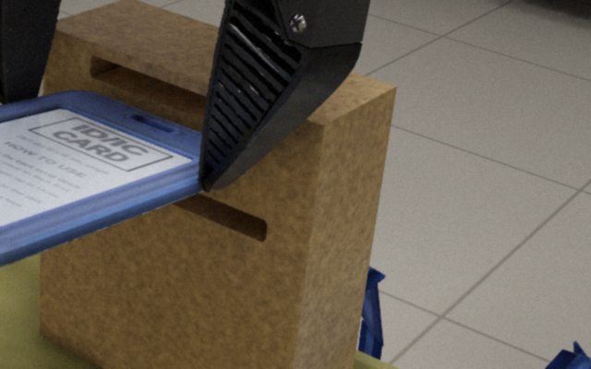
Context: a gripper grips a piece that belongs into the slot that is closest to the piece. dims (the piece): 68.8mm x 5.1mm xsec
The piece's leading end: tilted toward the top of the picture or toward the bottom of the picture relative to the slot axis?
Down
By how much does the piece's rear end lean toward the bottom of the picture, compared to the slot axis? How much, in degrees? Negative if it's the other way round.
-5.2
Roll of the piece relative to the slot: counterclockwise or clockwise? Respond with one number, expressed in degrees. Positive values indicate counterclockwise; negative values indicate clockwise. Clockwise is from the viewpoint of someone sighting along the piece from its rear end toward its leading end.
-0.3
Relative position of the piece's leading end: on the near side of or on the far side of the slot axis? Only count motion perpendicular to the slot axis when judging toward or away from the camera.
Far side
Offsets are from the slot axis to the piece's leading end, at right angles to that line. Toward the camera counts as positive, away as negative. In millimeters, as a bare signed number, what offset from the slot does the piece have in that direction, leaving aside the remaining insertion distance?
-4
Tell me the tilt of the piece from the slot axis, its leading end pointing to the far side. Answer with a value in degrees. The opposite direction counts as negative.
+4.1
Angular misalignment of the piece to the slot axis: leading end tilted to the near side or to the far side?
Far side
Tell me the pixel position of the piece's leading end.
[167, 127]
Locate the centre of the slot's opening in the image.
[179, 98]
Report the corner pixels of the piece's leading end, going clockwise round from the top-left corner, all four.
[91, 89], [250, 150], [248, 167], [90, 105]
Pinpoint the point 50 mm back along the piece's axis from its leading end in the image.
[52, 160]
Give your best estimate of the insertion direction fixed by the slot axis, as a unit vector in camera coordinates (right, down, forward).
[0.54, -0.32, 0.77]
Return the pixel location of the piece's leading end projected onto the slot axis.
[167, 103]
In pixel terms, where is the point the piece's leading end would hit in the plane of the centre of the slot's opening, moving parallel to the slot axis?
[179, 121]
